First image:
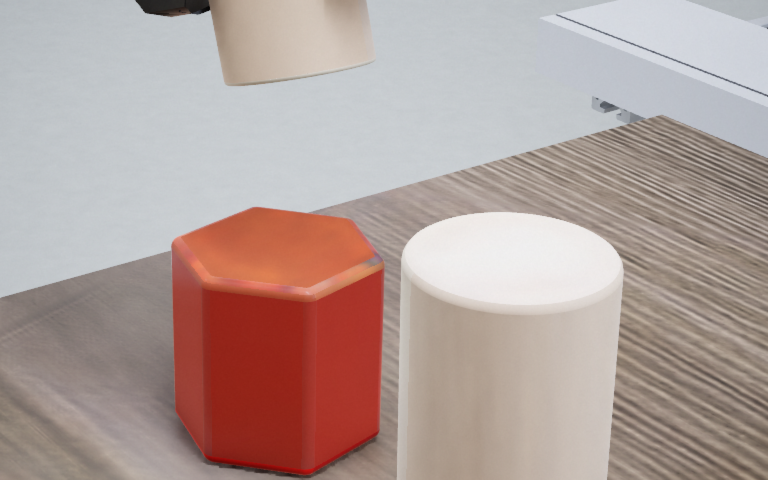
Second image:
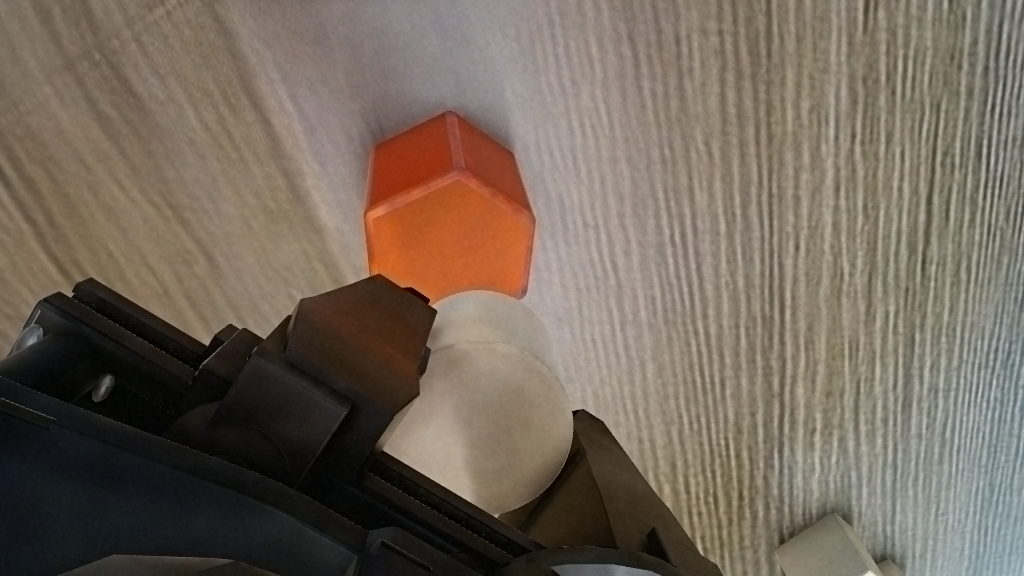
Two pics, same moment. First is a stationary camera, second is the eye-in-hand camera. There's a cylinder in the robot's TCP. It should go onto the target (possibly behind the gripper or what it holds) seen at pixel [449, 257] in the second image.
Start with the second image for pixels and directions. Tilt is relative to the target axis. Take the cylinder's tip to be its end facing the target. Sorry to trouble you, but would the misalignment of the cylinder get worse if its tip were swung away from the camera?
Yes
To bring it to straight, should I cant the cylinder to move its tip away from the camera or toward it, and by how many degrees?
Tip toward the camera, 18°
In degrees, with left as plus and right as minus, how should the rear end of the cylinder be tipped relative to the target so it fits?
-3°
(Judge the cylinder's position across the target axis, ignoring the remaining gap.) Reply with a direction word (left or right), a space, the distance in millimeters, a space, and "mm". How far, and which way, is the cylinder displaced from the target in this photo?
right 3 mm
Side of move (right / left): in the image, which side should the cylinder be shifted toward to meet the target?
Left
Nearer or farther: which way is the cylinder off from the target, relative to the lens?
Farther
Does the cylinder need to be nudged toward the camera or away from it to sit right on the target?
Toward it
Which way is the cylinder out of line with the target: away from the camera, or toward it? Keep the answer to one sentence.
It is out of line away from the camera.
